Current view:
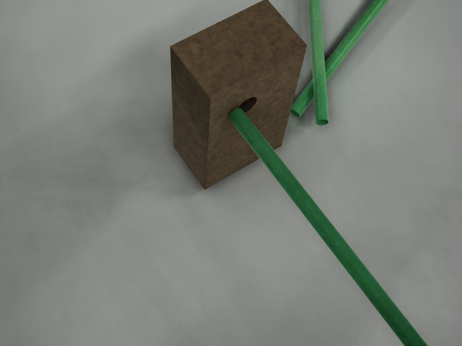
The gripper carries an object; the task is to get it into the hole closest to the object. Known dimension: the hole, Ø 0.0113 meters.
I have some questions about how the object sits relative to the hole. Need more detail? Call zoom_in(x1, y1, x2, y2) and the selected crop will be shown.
zoom_in(180, 70, 280, 170)
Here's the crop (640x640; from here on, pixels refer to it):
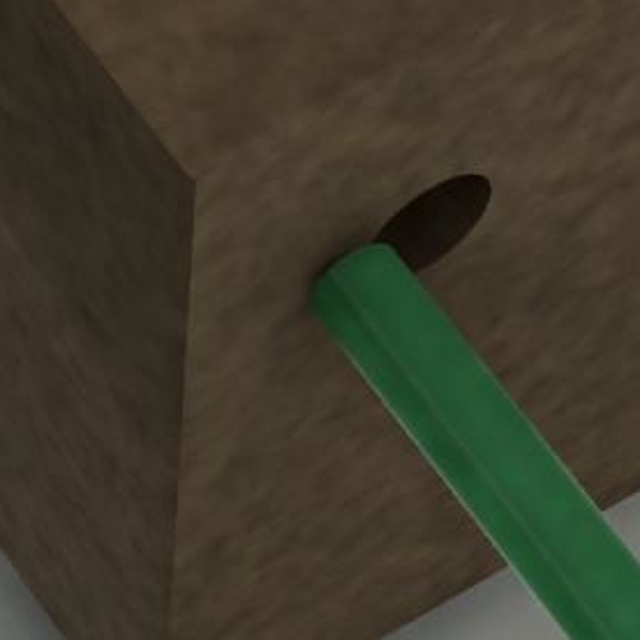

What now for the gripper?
Tilt the object's tail end 3 degrees further from the camera, pivoting on its leading end. Shift the object 6 mm to the right and 3 mm further from the camera. Then push it straight in.

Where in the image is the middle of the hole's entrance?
(427, 228)

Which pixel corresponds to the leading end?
(352, 279)

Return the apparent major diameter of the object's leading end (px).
101

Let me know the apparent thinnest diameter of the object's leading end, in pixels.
46

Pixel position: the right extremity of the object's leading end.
(392, 248)

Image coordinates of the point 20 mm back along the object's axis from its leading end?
(509, 479)

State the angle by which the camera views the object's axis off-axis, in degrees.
63

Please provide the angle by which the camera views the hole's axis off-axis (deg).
66

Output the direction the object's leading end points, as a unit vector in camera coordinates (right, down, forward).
[-0.55, -0.74, 0.40]

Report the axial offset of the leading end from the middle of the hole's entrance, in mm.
1

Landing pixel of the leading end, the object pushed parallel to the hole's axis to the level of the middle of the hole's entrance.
(345, 269)

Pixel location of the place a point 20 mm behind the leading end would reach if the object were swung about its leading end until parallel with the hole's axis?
(512, 485)
